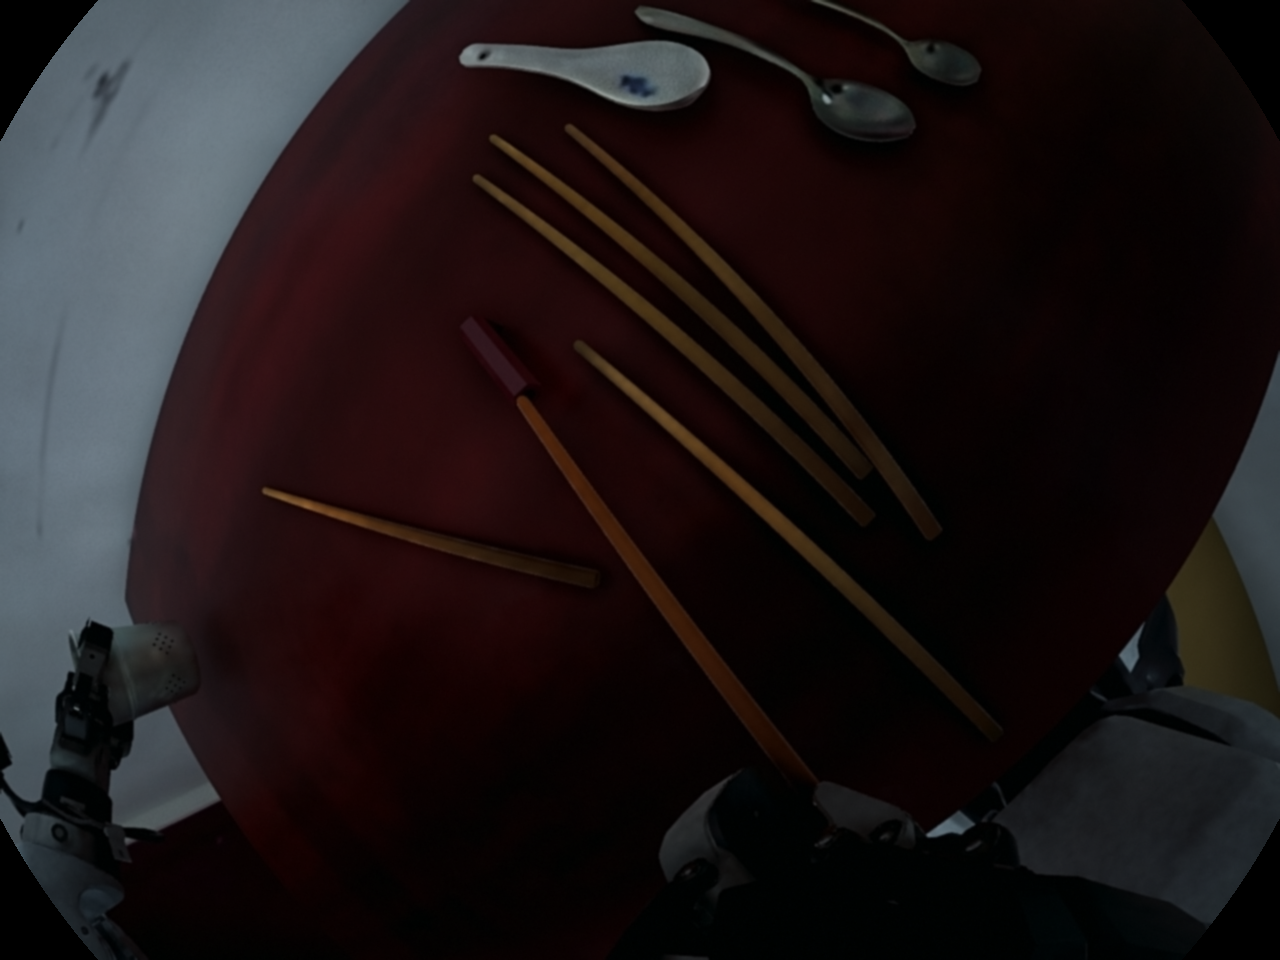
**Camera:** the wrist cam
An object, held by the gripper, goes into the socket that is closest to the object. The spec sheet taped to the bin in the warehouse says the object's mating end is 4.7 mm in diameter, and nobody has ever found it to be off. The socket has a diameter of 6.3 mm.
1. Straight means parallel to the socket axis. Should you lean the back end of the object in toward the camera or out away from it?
toward
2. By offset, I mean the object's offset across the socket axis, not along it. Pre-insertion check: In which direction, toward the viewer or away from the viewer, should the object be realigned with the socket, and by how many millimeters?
Away from the viewer, 4 mm
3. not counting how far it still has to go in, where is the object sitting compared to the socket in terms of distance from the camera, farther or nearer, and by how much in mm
nearer, 4 mm
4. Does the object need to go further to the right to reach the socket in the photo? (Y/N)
Y
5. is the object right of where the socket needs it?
no
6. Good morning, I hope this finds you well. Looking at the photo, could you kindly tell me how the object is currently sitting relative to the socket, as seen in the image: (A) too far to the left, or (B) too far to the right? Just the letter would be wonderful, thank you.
A
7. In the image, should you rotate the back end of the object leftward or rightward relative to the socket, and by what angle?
Rightward, 3.3°
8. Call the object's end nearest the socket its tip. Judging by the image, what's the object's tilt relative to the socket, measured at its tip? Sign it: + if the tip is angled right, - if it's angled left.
3.3°
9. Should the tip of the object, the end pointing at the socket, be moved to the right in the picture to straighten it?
No
